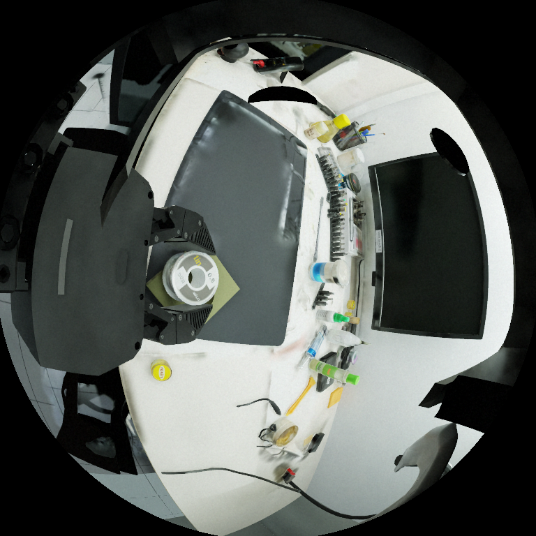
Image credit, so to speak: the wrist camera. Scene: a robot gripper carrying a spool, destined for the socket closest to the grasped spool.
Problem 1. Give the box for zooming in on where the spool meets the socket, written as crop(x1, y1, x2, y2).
crop(100, 180, 250, 330)
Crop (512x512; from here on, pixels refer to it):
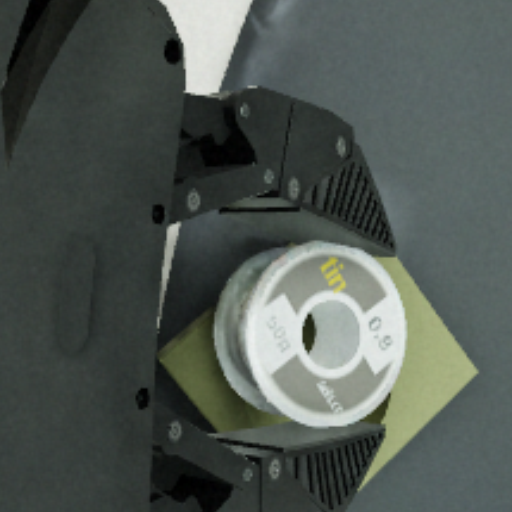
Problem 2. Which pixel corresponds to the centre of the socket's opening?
(318, 382)
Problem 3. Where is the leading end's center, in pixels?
(289, 331)
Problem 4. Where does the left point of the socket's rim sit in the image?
(239, 384)
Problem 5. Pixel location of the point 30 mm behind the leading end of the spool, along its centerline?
(331, 336)
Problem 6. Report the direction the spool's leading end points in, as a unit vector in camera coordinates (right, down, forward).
[-0.78, -0.01, 0.62]
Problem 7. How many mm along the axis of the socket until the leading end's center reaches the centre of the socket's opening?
Unclear from this far: probably 1 to 25 mm. A closer look would help.
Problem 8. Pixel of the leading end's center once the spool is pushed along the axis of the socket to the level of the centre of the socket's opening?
(284, 331)
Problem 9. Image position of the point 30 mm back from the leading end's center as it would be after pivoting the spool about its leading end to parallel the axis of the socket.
(311, 334)
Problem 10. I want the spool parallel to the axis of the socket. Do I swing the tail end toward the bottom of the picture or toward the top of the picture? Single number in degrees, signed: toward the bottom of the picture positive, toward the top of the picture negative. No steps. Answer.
-1
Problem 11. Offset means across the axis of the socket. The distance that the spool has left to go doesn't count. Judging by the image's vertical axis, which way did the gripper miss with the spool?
Up
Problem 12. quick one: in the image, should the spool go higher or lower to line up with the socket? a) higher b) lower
b
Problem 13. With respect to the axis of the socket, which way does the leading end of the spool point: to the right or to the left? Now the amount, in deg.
left, 13°
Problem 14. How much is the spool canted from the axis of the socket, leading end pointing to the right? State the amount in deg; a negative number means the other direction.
-13
